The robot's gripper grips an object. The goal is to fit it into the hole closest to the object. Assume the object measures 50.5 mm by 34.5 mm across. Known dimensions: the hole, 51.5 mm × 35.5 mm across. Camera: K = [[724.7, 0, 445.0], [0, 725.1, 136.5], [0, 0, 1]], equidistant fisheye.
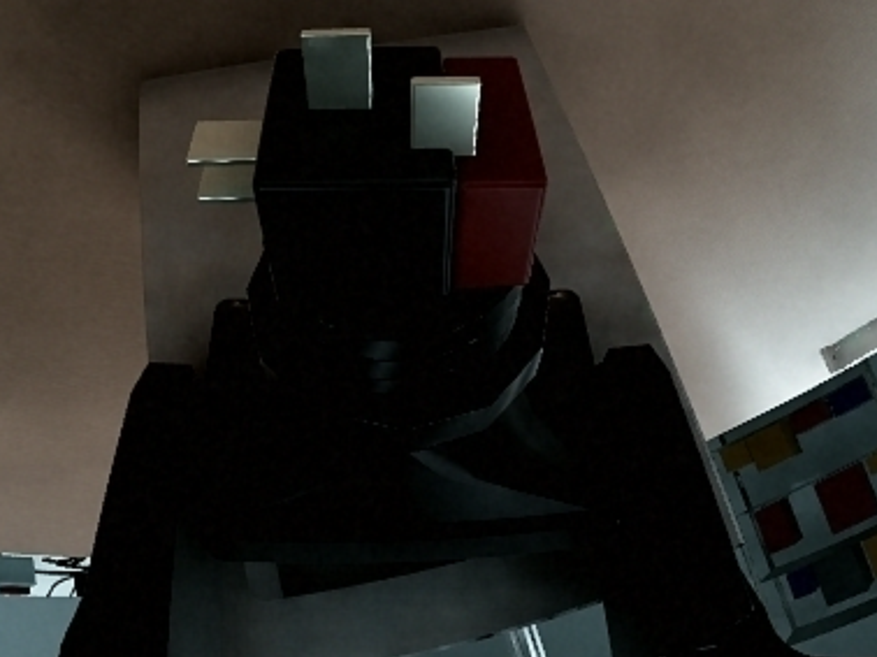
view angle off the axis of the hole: 13°
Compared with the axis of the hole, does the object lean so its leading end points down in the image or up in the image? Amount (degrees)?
down, 11°
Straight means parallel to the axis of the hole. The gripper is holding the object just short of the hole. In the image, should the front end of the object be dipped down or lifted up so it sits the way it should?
up
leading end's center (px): (403, 442)
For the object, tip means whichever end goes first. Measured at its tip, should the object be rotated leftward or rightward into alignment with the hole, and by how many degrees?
Leftward, 2°
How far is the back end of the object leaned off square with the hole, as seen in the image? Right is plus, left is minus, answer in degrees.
-2°
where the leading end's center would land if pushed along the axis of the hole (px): (401, 456)
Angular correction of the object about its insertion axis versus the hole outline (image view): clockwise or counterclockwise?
counterclockwise
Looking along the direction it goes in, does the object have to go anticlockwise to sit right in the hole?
Yes
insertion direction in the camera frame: [-0.07, 0.61, 0.79]
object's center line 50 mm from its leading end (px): (396, 185)
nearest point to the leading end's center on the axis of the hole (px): (403, 440)
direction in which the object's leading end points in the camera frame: [-0.04, 0.75, 0.67]
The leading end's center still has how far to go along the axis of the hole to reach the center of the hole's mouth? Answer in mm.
Unclear when looking along the axis: roughly 6 to 18 mm. A look from the side would help.
